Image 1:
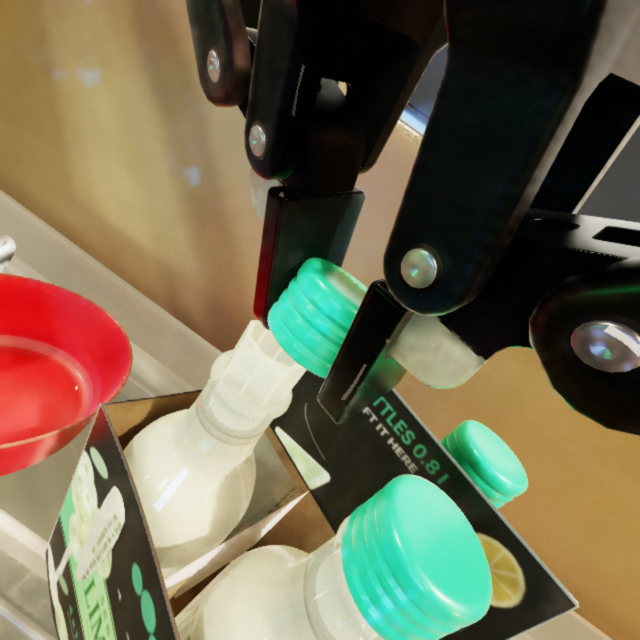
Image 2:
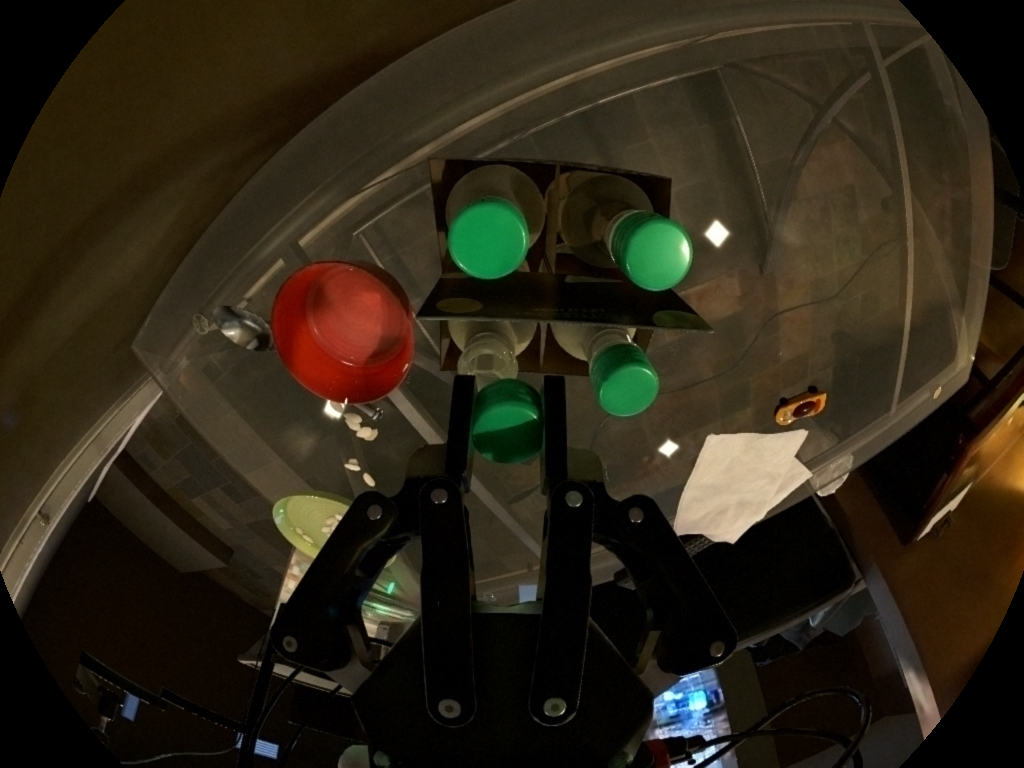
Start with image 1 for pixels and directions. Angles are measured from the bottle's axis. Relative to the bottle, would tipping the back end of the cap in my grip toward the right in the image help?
No
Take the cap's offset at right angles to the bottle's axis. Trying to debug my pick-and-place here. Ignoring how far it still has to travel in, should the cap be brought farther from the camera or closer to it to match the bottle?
Farther
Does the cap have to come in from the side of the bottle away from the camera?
No
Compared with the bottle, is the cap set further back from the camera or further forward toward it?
Further forward
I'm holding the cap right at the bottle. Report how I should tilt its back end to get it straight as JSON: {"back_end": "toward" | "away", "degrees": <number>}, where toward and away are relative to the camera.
{"back_end": "toward", "degrees": 5}
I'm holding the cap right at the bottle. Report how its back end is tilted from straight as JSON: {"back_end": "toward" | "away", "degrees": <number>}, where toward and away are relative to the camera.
{"back_end": "away", "degrees": 5}
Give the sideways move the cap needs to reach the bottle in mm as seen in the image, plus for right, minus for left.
-7 mm
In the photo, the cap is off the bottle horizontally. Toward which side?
The right side
